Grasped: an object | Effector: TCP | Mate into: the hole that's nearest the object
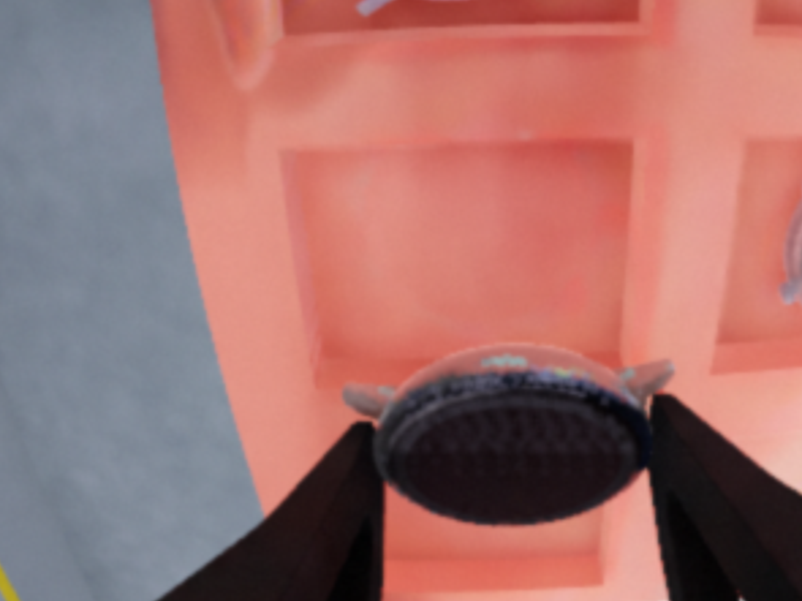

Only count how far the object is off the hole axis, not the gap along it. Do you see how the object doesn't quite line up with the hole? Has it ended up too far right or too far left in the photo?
It's ended up too far right.
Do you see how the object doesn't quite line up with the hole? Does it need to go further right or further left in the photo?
It needs to go further left.
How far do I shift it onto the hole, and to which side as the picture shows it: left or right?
8.1 mm to the left
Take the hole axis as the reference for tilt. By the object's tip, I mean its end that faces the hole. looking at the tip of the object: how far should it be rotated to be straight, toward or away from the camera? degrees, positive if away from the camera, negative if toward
+14°
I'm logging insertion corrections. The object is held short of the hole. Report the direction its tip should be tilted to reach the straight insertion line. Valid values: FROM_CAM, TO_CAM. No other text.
FROM_CAM
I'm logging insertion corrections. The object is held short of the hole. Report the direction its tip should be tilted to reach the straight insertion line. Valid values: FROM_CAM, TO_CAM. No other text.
FROM_CAM
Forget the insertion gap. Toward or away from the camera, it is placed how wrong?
Too far away from the camera
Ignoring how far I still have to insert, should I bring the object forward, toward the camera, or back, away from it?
I should bring it forward.
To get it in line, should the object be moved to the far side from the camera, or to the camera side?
To the camera side, 6.6 mm.
